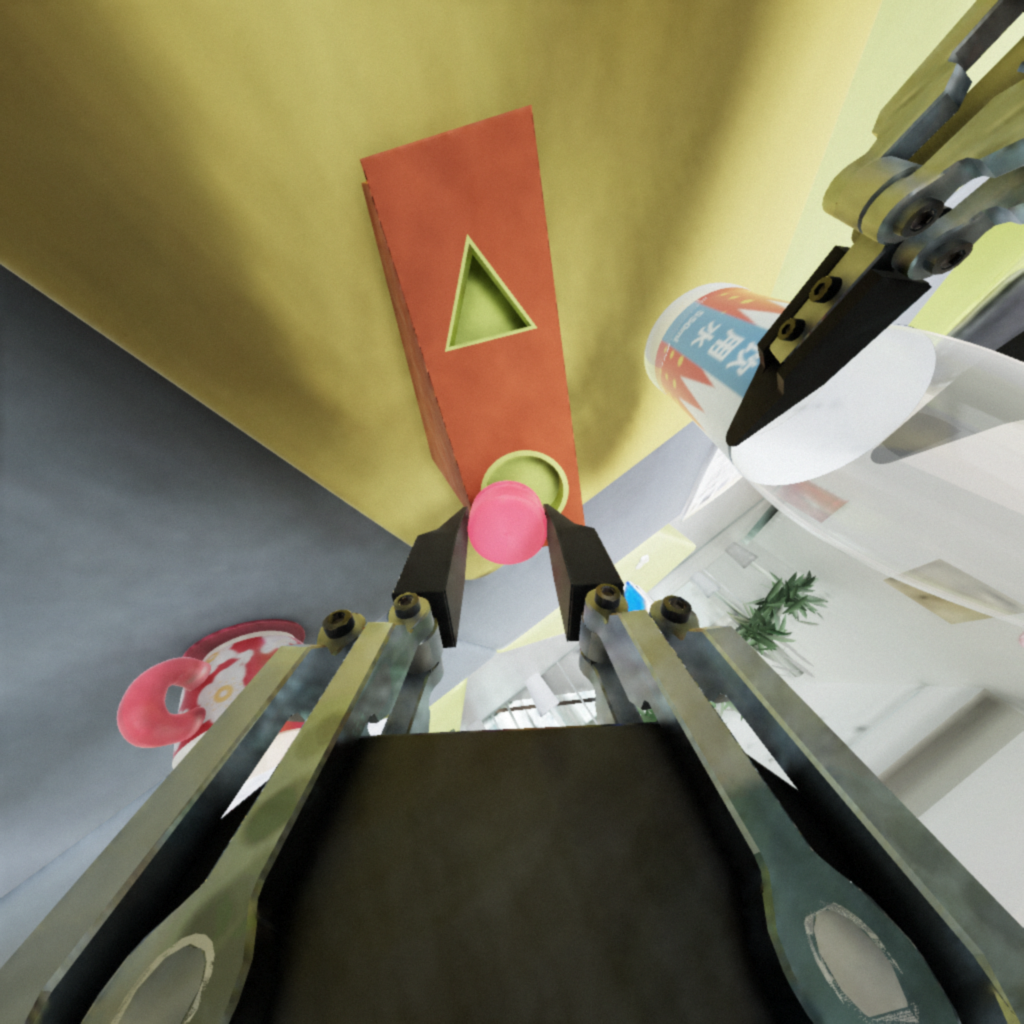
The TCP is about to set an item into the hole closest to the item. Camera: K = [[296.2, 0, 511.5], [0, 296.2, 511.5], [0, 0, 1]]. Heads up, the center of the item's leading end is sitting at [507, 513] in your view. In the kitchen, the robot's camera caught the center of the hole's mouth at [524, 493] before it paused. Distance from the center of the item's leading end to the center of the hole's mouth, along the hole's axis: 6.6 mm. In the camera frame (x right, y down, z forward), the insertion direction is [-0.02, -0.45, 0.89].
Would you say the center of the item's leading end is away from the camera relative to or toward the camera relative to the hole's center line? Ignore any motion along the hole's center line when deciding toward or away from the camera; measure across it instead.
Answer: away
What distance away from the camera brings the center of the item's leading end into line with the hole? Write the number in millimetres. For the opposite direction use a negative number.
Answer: -6.2
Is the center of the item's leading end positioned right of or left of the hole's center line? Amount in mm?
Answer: left, 8.7 mm
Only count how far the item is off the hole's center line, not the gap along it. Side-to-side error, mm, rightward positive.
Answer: -8.7 mm
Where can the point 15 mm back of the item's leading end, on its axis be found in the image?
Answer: [507, 530]
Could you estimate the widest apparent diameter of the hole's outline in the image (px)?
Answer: 78 px
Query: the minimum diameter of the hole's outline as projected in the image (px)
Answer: 71 px
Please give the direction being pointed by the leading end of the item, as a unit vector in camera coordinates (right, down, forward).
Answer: [-0.04, -0.44, 0.90]
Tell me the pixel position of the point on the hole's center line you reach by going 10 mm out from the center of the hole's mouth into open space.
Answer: [526, 502]
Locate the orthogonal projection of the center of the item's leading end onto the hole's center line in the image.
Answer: [525, 499]
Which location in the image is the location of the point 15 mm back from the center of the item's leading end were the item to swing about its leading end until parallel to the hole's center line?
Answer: [507, 530]
